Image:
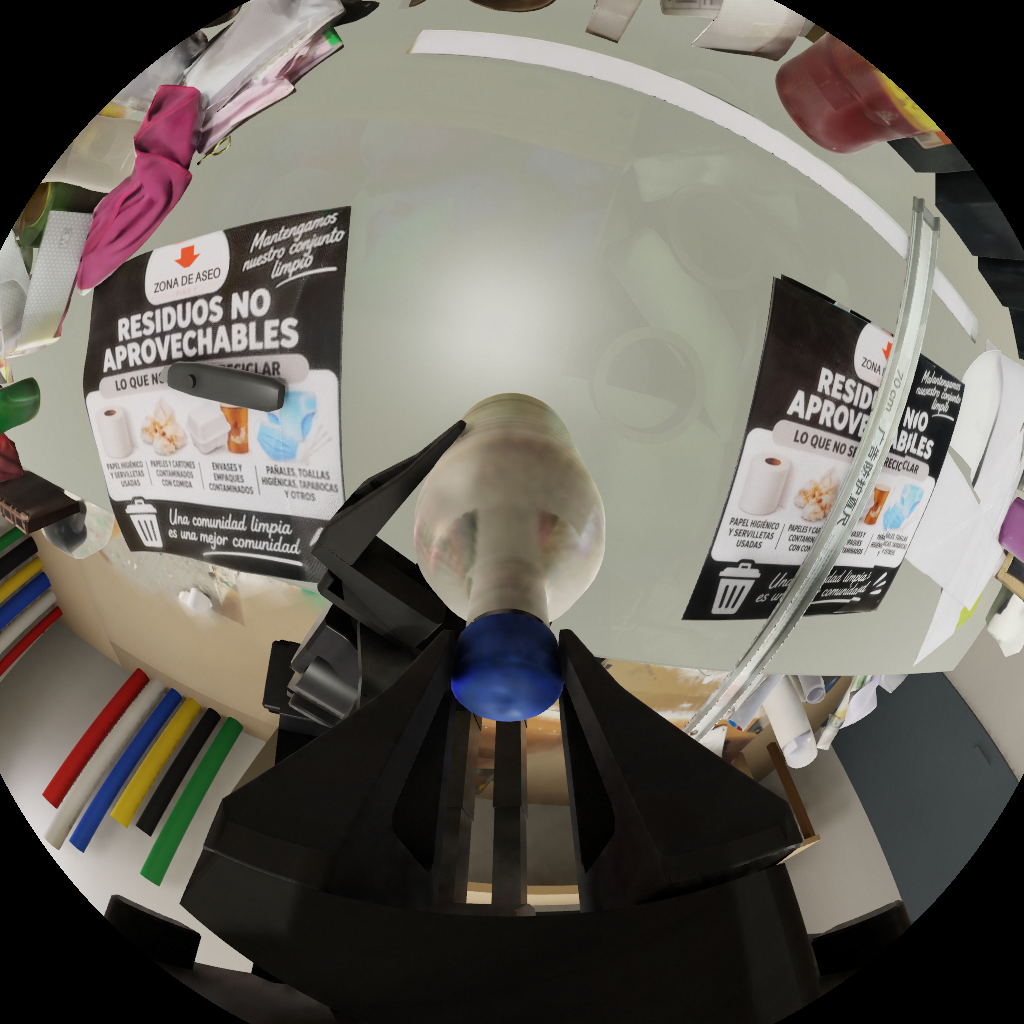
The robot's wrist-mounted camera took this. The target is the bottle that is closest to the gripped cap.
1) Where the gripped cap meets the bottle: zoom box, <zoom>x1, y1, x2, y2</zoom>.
<zoom>420, 550, 600, 730</zoom>
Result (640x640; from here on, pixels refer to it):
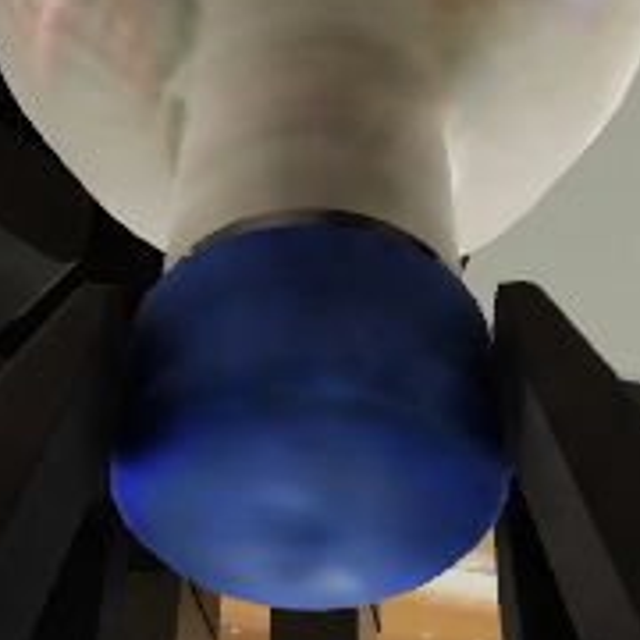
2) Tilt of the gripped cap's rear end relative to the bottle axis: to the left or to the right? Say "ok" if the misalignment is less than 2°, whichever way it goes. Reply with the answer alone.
ok
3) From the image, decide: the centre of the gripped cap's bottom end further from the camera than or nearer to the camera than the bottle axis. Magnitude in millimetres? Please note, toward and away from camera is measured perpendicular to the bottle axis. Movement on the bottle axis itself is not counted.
further, 1.7 mm
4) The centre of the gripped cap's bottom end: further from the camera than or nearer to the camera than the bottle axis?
further
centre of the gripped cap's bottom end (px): (310, 361)
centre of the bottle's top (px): (311, 324)
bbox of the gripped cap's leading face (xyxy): [129, 224, 491, 477]
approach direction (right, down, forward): [0.01, -0.44, 0.90]
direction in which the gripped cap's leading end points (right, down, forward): [-0.01, -0.42, 0.91]
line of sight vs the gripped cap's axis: 45°
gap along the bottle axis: 2.5 mm
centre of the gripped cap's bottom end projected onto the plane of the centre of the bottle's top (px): (310, 339)
